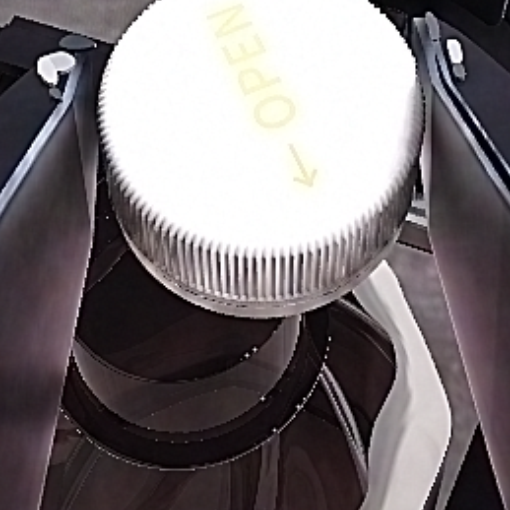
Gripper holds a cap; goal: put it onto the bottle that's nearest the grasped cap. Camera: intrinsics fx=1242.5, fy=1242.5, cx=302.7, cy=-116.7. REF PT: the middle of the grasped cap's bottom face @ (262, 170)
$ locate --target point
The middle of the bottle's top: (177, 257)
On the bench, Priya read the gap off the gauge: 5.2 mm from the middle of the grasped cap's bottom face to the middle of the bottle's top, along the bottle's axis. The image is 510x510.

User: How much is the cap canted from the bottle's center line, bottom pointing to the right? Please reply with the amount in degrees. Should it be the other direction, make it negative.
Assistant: 0
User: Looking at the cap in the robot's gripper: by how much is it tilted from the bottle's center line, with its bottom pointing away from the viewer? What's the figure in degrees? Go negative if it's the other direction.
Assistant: 3
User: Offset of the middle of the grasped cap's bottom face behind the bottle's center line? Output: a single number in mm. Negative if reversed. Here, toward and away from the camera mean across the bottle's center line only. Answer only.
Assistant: 5.7
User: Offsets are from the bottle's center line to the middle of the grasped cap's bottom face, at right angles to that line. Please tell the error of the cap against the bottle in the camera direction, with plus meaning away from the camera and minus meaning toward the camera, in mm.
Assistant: +5.7 mm
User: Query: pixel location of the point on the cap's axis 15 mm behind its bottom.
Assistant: (261, 95)
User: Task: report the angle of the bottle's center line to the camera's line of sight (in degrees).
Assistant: 26°
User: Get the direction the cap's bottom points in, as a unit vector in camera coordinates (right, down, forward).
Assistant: [-0.02, 0.63, 0.78]
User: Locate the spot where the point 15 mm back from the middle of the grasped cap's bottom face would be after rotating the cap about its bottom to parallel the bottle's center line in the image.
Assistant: (260, 87)
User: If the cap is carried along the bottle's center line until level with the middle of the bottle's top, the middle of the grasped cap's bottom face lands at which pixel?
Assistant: (263, 195)
